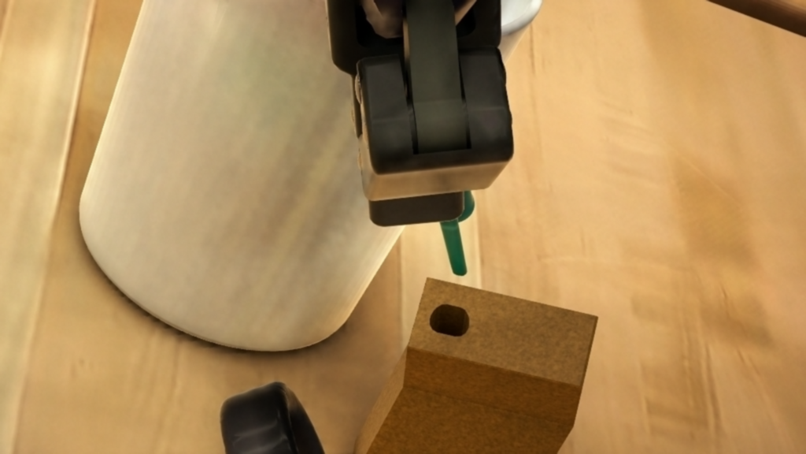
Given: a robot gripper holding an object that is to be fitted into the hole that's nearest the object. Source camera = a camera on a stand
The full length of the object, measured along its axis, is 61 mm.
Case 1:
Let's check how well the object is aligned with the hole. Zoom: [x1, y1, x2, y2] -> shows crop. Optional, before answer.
[360, 190, 550, 380]
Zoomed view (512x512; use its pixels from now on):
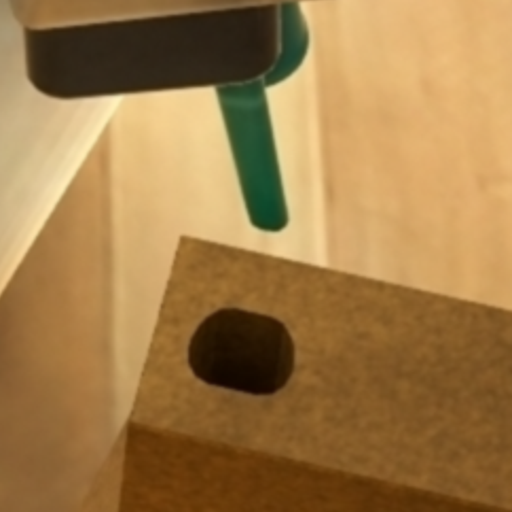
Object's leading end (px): x=271, y=225
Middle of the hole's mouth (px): x=242, y=350
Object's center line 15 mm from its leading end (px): x=252, y=137
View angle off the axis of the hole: 33 deg
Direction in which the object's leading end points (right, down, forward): [0.13, 0.54, 0.83]
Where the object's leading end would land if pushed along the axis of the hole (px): x=260, y=302
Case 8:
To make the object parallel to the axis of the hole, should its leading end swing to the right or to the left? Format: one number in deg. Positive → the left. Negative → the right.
10
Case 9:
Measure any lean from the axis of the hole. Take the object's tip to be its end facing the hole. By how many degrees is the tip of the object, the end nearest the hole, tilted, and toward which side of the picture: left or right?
10° to the right
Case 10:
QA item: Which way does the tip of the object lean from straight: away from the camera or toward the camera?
The tip leans 3° away from the camera.
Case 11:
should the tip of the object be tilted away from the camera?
no
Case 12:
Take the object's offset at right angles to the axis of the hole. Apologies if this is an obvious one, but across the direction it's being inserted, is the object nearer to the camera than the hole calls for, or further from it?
further
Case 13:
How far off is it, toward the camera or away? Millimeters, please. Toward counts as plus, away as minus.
-6 mm
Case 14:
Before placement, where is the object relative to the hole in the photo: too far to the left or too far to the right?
It's too far to the right.
